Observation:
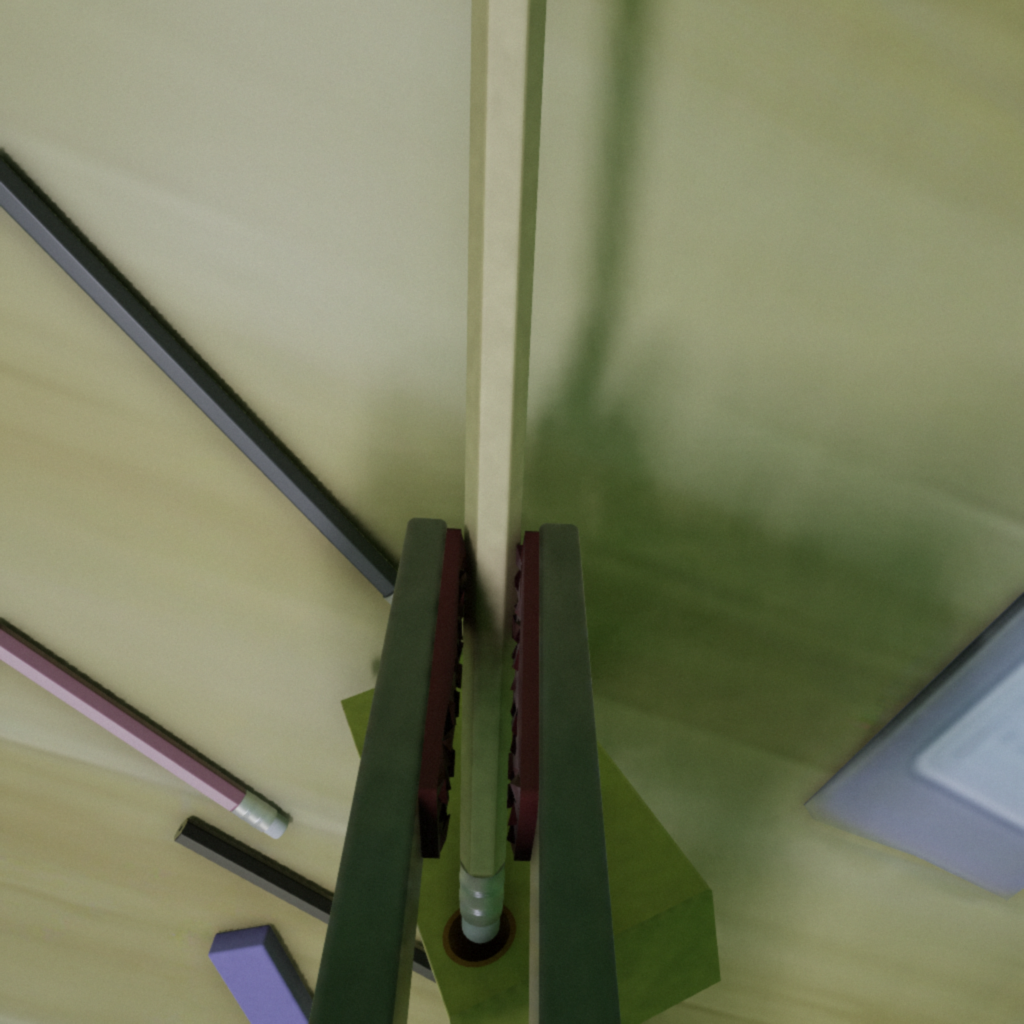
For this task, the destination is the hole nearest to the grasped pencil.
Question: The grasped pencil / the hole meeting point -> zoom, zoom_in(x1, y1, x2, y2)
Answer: zoom_in(380, 810, 560, 990)
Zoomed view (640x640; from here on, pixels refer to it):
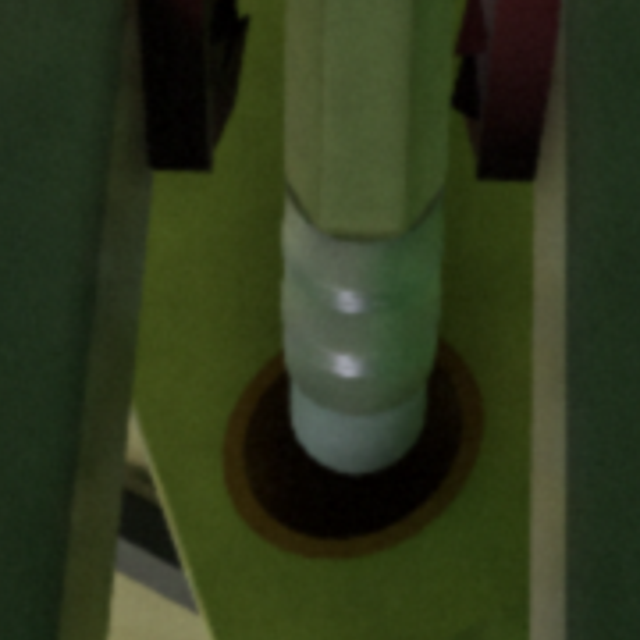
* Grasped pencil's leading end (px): (357, 420)
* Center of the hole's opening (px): (352, 434)
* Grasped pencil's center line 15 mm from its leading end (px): (363, 218)
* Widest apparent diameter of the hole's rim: 231 px
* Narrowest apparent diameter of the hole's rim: 191 px
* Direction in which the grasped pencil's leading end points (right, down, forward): [-0.04, 0.89, 0.45]
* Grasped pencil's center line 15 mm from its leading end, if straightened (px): (300, 222)
